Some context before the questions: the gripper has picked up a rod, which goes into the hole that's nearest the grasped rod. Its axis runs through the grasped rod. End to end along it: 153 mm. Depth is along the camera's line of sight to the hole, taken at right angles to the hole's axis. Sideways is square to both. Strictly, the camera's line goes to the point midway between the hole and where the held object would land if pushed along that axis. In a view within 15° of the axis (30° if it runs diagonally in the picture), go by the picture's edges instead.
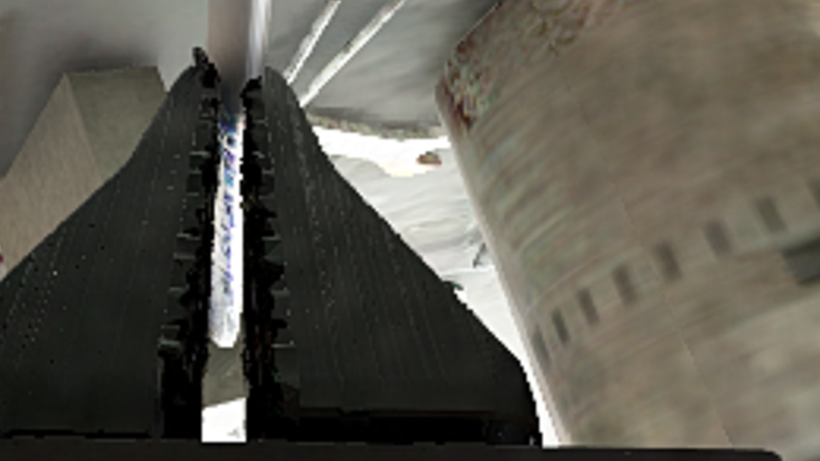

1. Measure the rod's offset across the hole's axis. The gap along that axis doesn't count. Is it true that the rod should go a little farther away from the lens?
Yes

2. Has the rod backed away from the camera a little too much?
No

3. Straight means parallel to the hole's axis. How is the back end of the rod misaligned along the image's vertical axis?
Tilted up

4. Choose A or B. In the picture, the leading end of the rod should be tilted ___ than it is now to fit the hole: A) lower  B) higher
B

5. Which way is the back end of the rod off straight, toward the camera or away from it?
Toward the camera, by 16°.

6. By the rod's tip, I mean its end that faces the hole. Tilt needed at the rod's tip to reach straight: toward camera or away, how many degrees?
Toward, 16°
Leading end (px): (218, 316)
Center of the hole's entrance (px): (210, 332)
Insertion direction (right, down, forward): [-0.44, 0.50, 0.75]
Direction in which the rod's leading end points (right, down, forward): [-0.07, 0.51, 0.86]
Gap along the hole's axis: 8.0 mm
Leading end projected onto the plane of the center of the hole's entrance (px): (201, 332)
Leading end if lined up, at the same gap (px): (227, 315)
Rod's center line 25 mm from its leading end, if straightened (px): (276, 257)
